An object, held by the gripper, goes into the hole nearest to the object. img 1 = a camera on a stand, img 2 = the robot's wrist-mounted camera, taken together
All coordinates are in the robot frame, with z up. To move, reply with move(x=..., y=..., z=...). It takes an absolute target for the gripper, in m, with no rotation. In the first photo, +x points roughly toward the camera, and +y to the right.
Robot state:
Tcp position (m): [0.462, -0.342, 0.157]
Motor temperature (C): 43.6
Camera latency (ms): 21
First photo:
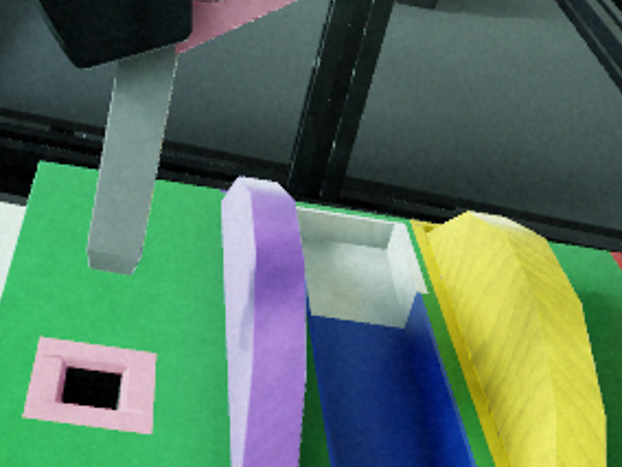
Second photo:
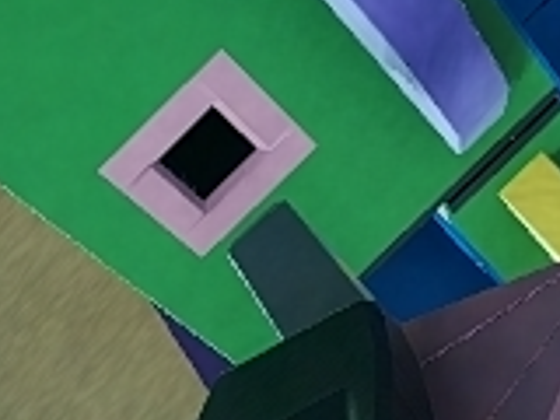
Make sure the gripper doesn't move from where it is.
move(x=0.462, y=-0.342, z=0.157)
